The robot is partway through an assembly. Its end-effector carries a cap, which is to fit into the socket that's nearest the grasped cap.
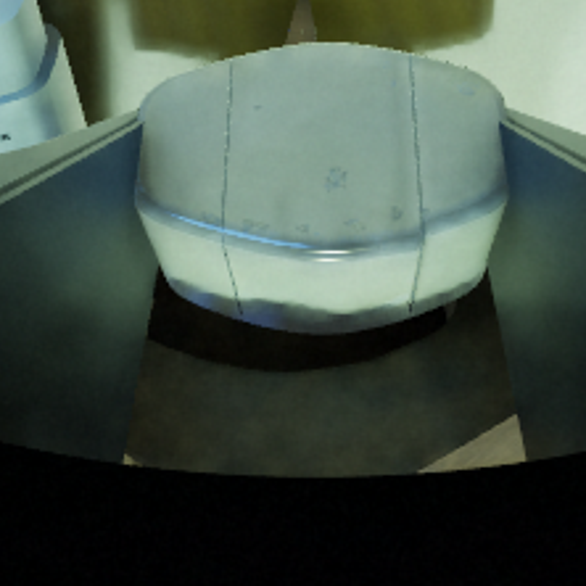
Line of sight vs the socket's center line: 34.9°
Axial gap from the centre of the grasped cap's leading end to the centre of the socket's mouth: 5 mm
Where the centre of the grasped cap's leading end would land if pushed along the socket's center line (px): (325, 252)
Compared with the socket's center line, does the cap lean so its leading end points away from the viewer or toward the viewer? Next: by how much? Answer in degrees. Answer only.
13.0° away
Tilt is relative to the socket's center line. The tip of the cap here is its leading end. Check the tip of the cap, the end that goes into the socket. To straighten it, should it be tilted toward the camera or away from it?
Toward the camera
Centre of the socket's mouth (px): (289, 275)
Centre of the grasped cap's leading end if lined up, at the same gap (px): (286, 255)
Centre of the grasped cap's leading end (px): (324, 232)
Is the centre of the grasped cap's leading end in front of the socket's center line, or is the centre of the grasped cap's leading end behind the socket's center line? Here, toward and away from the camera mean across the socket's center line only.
Behind
